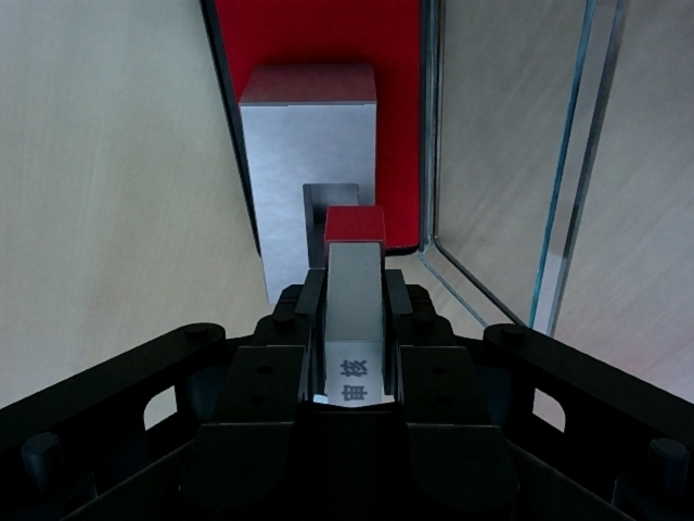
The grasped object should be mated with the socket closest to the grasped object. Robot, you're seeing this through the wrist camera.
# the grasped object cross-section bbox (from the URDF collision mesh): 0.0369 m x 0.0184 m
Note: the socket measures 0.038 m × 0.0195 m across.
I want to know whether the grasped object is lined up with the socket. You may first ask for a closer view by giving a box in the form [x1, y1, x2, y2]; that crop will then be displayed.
[210, 110, 560, 460]
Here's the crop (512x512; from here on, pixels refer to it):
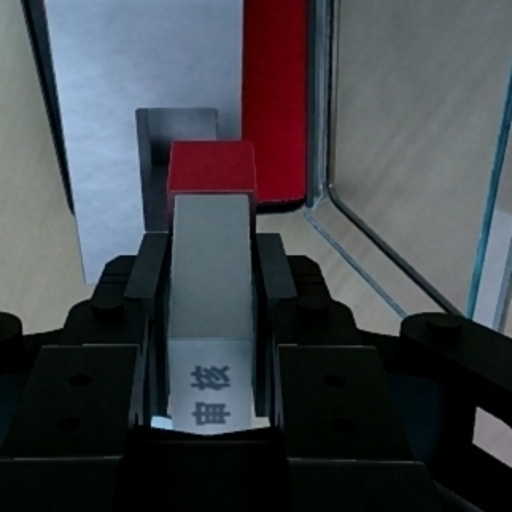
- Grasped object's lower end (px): [212, 208]
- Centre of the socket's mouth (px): [178, 173]
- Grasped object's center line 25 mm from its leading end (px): [212, 272]
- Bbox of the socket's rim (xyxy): [134, 107, 217, 232]
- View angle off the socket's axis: 34.2 deg
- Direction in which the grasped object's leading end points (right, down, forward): [0.02, -0.55, 0.83]
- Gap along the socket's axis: 1.42 cm
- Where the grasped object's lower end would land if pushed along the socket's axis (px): [212, 174]
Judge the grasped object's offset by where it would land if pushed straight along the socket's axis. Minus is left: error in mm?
8.6 mm
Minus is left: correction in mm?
-8.6 mm
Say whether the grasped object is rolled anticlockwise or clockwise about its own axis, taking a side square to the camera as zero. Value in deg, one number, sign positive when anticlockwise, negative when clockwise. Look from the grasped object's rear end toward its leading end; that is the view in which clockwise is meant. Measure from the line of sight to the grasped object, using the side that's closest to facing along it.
0.8
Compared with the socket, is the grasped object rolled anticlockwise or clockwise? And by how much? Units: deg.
0.0 deg
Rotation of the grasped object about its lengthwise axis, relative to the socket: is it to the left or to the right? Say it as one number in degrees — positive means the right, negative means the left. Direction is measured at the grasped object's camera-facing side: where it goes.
0.0
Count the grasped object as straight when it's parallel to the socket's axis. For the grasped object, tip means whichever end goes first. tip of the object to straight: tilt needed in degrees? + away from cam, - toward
-4.0°
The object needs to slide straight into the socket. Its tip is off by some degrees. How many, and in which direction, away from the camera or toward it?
4.0 degrees, away from the camera.
